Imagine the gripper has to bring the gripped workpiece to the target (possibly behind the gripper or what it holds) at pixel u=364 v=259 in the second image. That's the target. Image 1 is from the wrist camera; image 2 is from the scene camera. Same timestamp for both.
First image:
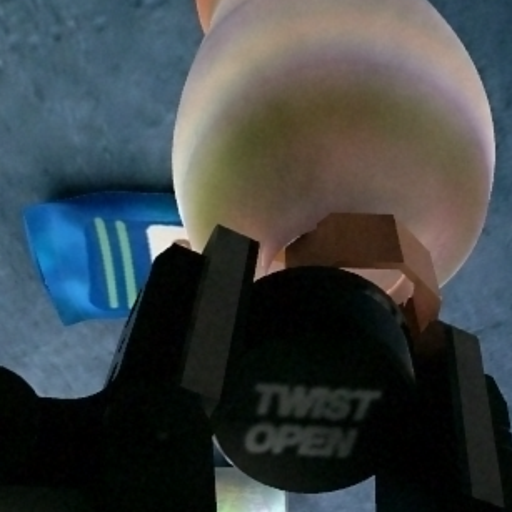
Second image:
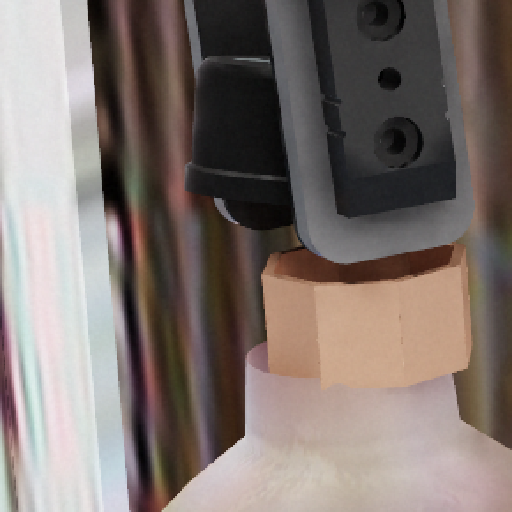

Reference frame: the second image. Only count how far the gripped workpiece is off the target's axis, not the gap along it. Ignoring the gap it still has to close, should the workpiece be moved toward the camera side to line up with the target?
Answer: Yes
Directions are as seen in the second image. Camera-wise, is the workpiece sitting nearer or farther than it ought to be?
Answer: farther
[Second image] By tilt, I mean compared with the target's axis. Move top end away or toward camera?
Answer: toward
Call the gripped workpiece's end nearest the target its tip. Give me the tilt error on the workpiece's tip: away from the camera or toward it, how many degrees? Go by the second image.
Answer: Toward the camera, 8°
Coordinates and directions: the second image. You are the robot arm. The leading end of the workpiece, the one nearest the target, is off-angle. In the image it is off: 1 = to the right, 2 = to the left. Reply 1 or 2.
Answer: 2
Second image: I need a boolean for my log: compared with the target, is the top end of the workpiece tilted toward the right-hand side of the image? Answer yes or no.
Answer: yes
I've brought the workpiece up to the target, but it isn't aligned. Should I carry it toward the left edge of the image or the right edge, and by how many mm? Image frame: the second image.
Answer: The right edge, 6.5 mm
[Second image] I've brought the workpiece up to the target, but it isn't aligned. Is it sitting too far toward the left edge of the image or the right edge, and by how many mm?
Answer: The left edge, 6.5 mm
